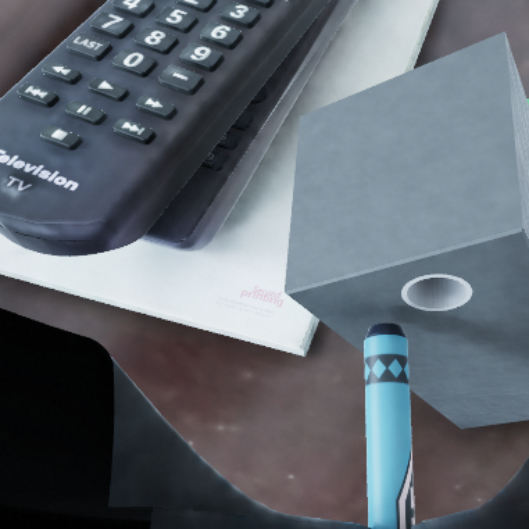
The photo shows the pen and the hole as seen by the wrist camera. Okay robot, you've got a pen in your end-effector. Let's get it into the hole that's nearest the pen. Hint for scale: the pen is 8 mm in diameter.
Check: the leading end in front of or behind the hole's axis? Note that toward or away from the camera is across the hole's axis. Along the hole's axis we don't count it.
behind

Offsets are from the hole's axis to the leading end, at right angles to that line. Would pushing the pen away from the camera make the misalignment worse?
Yes

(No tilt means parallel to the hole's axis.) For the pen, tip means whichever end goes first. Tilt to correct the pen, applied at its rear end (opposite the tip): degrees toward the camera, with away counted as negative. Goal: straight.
9°

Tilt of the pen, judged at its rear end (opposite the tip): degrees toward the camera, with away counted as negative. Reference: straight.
-9°

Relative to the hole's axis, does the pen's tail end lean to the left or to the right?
right

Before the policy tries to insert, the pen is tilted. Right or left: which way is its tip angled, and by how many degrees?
Left, 2 degrees

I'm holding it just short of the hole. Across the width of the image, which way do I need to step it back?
To the right.

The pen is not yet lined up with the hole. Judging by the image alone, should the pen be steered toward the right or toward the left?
Toward the right
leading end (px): (385, 325)
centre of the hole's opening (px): (436, 293)
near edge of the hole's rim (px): (438, 277)
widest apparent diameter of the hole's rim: 60 px
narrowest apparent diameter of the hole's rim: 31 px
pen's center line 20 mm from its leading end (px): (388, 433)
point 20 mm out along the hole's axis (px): (439, 398)

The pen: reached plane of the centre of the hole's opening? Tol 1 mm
no
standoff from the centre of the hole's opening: 3.9 mm
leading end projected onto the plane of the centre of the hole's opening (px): (385, 306)
